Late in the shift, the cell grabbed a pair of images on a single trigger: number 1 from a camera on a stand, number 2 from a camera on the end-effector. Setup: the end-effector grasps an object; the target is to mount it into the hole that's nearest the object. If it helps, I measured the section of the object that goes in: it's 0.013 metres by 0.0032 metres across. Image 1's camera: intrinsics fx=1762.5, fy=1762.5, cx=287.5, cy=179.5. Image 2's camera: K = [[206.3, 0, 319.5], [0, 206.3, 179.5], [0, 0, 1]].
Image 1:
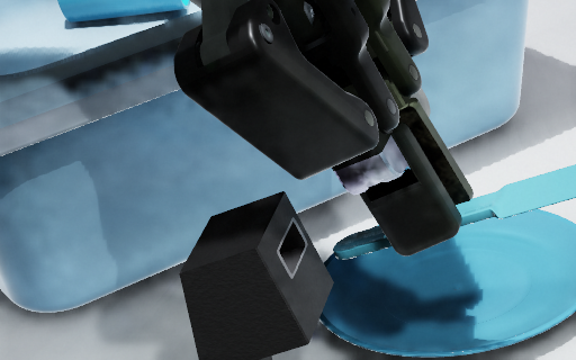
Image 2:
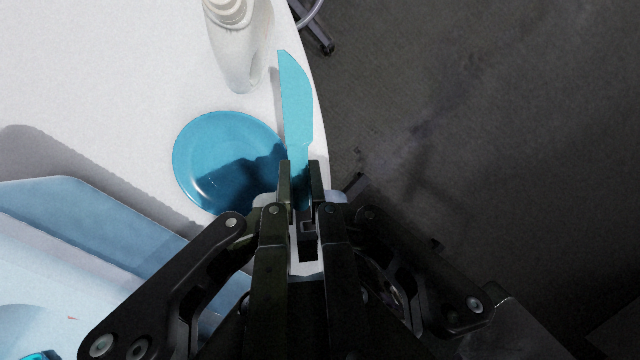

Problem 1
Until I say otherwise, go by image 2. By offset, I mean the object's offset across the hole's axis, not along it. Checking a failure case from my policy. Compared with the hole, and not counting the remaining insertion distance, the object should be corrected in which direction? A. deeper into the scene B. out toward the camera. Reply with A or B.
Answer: B
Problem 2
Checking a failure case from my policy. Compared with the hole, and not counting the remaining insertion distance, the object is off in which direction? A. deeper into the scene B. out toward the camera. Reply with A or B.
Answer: A
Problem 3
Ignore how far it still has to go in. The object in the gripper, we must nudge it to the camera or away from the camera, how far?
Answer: To the camera, 9 mm.
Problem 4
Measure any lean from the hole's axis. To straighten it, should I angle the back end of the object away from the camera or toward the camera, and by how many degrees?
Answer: Toward the camera, 2 degrees
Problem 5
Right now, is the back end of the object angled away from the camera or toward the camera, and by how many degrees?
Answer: Away from the camera, 2 degrees
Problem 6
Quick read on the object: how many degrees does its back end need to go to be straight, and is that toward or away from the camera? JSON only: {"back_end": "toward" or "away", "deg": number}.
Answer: {"back_end": "toward", "deg": 2}
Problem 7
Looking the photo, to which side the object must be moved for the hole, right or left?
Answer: Right
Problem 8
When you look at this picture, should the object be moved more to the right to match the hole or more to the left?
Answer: right
